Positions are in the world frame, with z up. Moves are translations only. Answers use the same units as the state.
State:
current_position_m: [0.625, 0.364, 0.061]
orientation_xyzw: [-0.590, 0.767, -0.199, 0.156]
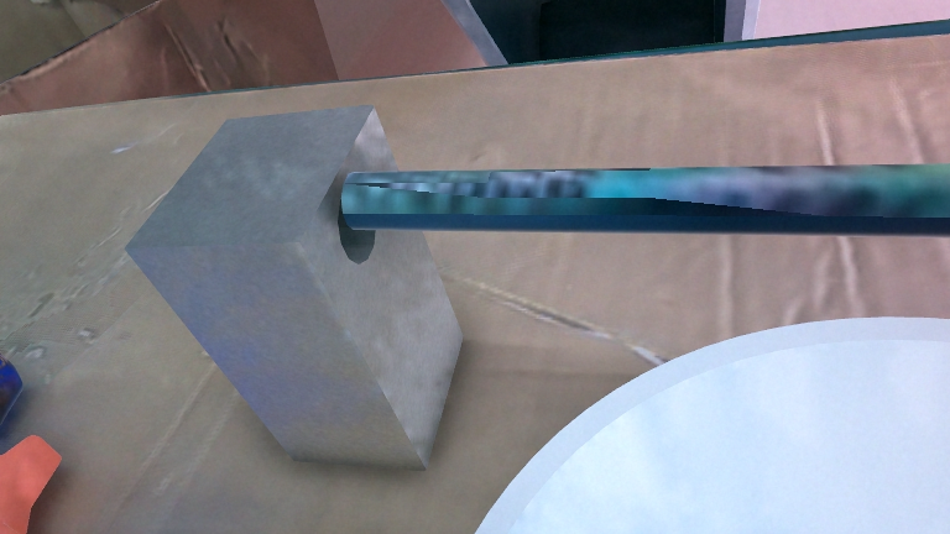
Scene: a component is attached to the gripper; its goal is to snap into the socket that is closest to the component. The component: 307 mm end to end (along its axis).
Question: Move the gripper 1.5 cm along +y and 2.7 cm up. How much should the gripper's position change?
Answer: [0.000, 0.015, 0.027]
